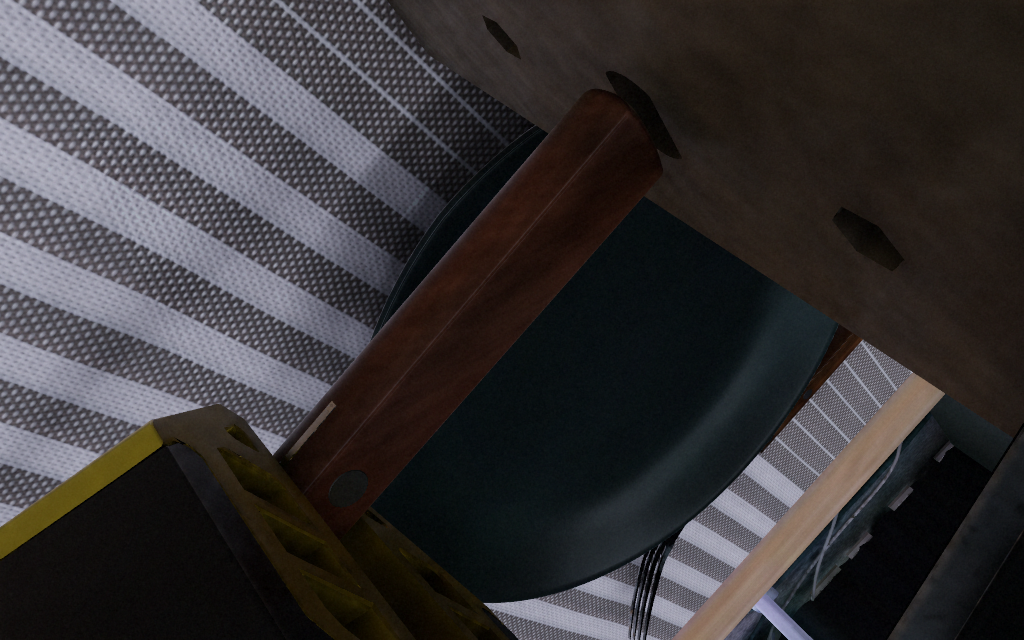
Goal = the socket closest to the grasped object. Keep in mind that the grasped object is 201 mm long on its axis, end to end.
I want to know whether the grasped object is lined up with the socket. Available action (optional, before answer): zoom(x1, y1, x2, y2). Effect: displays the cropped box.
zoom(400, 0, 900, 500)
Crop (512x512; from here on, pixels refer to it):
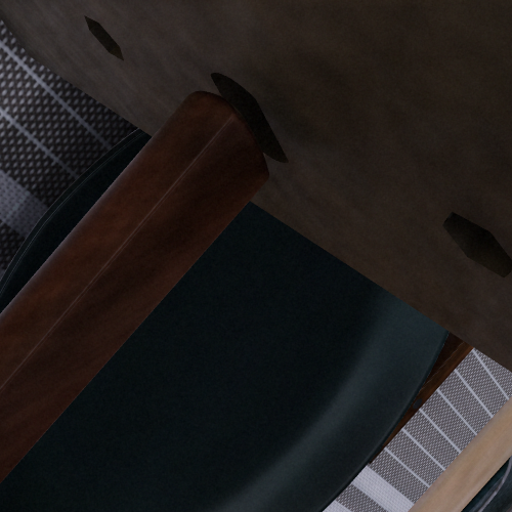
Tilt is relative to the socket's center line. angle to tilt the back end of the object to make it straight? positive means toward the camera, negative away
-6°
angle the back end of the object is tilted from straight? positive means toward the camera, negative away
+6°
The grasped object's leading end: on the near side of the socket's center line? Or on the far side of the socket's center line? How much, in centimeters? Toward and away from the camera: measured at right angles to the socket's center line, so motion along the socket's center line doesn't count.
near side, 0.79 cm
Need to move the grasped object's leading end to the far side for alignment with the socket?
yes
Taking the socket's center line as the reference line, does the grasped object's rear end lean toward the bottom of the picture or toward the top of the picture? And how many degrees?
down, 4°
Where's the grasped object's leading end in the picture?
(240, 124)
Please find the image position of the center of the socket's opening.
(249, 118)
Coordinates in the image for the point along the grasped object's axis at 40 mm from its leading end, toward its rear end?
(48, 347)
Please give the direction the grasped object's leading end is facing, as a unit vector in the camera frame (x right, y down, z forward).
[0.64, -0.76, 0.11]
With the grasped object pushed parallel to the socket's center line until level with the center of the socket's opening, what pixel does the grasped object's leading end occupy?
(259, 105)
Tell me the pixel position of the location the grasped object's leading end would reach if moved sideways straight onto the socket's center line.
(231, 136)
